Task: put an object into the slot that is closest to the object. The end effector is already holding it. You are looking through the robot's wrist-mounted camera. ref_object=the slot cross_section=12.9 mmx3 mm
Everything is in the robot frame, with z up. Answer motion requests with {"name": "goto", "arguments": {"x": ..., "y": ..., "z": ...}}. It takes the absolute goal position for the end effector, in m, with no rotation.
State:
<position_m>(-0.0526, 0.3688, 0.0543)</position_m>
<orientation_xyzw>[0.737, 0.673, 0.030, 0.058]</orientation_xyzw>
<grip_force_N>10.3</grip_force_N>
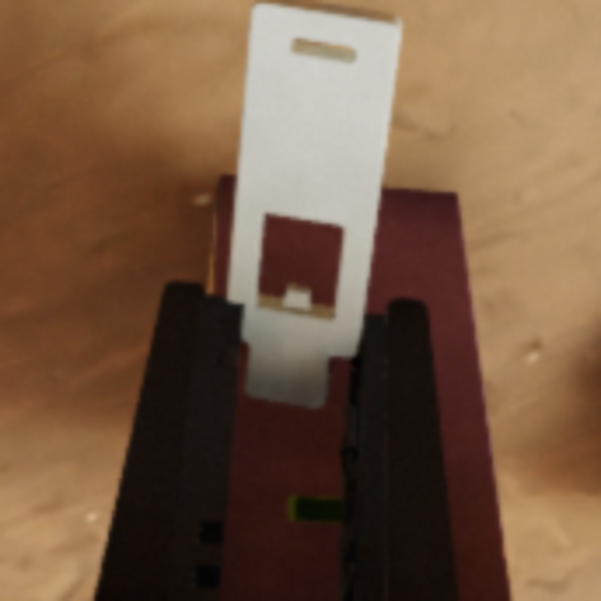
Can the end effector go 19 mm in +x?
{"name": "goto", "arguments": {"x": -0.0336, "y": 0.3688, "z": 0.0543}}
